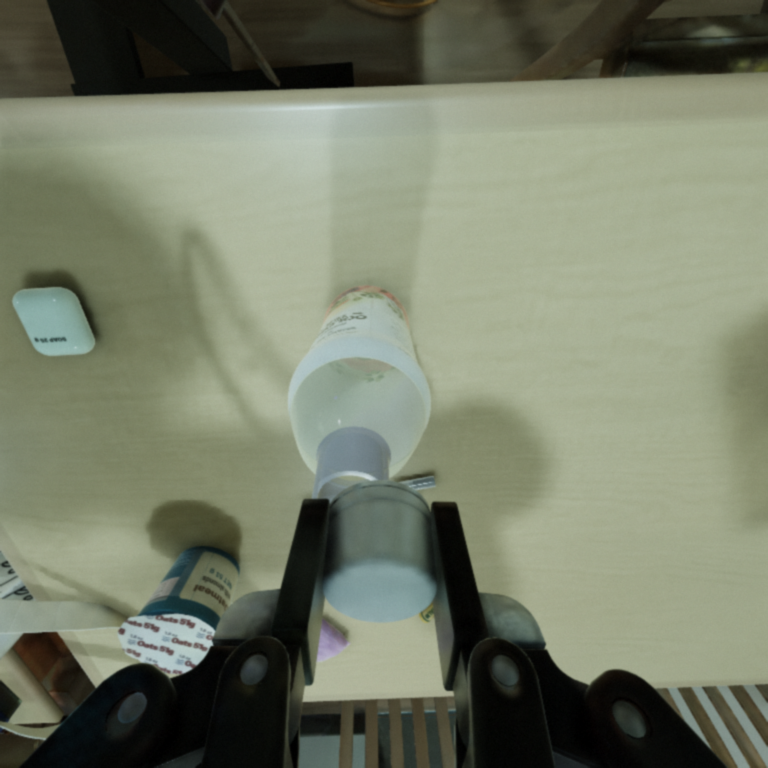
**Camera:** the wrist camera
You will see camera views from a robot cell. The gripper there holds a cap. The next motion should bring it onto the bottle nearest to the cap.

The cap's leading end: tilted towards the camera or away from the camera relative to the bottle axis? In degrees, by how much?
towards, 6°
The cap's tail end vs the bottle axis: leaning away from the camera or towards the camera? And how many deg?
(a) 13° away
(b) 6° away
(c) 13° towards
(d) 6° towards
b
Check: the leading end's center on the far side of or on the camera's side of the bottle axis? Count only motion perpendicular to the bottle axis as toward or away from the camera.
far side
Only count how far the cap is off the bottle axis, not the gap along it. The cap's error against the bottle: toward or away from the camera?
Away
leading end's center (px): [378, 515]
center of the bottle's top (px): [351, 502]
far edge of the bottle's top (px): [350, 531]
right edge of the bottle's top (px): [391, 503]
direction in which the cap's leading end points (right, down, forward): [0.00, -0.52, 0.85]
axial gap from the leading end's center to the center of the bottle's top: 3.6 mm
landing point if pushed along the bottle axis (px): [378, 506]
